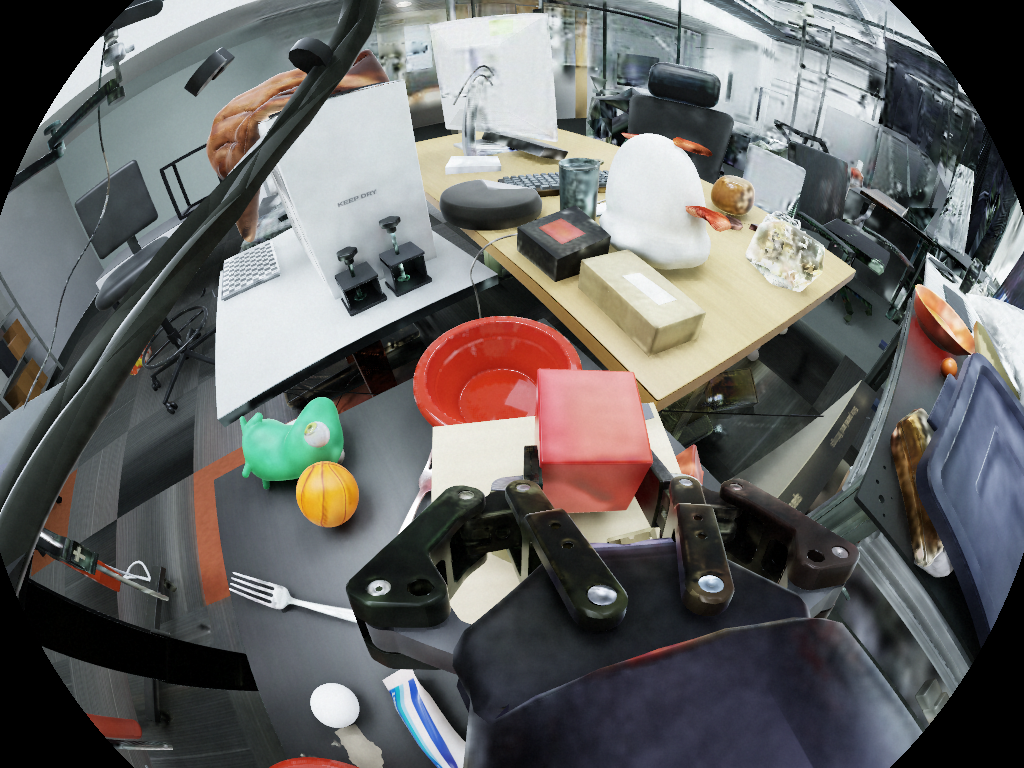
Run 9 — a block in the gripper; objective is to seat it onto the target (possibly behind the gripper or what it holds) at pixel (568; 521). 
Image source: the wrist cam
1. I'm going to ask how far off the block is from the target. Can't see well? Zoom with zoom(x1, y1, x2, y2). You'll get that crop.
zoom(320, 190, 810, 680)
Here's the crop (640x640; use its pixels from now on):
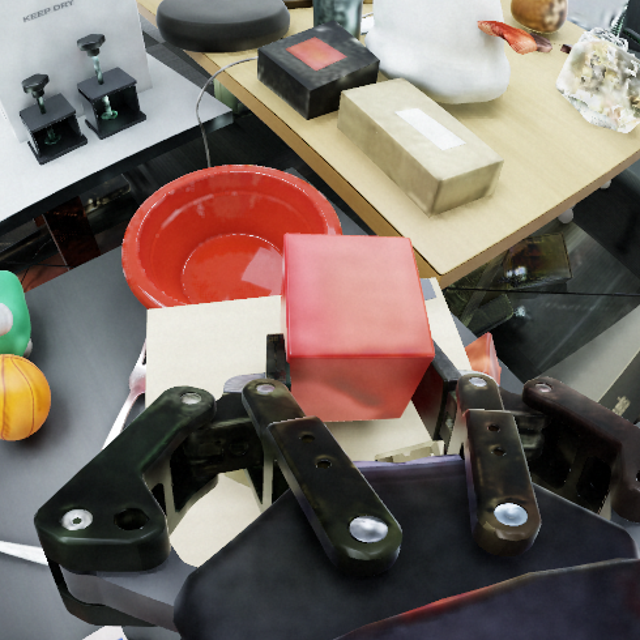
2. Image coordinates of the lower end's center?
(338, 365)
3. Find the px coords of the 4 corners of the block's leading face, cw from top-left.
(279, 316), (386, 313), (401, 418), (281, 424)
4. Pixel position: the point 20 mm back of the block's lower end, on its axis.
(343, 342)
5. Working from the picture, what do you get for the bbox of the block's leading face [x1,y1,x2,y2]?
[279, 313, 401, 424]
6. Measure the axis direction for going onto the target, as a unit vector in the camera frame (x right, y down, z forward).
[0.04, 0.66, 0.75]
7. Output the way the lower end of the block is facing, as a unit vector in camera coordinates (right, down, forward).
[0.05, 0.62, 0.78]
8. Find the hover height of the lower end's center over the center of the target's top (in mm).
14.4
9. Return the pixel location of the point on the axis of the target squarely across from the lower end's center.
(327, 420)
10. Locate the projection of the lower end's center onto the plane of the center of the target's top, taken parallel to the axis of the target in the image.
(334, 381)
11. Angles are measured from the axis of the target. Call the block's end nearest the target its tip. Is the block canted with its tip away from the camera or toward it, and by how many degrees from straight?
Tip away from the camera, 3°
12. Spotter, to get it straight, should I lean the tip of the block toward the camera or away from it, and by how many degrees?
Toward the camera, 3°
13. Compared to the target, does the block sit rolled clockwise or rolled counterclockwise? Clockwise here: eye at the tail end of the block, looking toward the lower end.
clockwise
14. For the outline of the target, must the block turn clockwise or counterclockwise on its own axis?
counterclockwise
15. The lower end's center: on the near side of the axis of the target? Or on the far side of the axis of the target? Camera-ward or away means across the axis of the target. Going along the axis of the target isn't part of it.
far side
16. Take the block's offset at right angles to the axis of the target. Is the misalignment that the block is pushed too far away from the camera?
Yes
